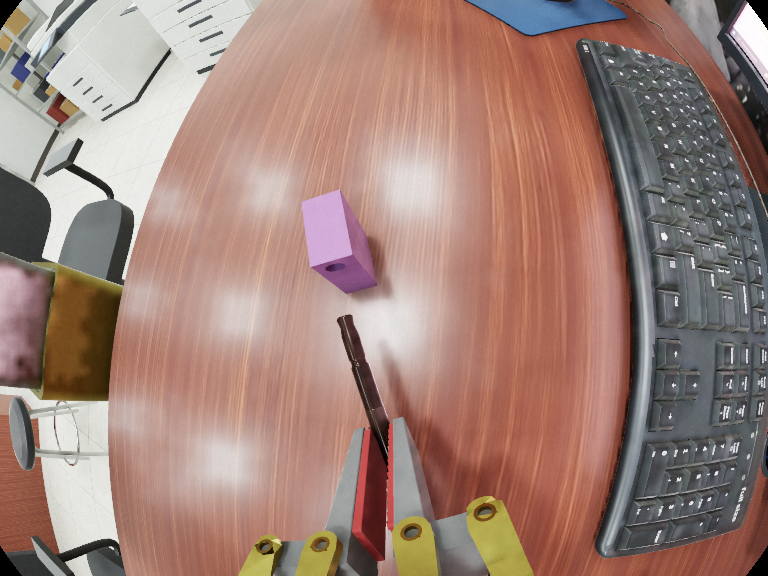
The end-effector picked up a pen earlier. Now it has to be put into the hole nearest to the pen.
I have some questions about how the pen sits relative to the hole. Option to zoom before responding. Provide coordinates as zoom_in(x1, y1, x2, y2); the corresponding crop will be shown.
zoom_in(260, 250, 410, 400)
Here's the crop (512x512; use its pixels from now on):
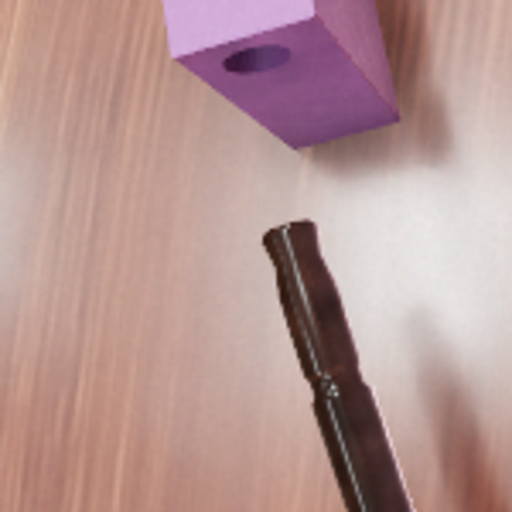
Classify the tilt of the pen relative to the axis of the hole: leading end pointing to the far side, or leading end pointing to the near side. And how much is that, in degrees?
Near side, 4°
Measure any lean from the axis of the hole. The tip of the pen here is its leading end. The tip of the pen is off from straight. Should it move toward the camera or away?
away
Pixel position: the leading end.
(287, 226)
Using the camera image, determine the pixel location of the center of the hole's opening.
(257, 59)
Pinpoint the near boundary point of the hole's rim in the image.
(255, 46)
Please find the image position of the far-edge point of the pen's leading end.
(288, 231)
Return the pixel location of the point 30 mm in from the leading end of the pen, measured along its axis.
(355, 438)
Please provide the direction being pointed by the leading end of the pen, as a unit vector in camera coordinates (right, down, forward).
[-0.31, -0.93, 0.19]
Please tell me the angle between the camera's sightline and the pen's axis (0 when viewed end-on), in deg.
82°
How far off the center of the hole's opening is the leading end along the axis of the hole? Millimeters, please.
24.7 mm
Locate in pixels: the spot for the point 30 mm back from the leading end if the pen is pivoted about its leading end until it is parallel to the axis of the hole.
(332, 445)
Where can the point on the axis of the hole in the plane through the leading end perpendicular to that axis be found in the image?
(288, 226)
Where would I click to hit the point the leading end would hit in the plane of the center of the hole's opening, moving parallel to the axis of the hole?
(256, 59)
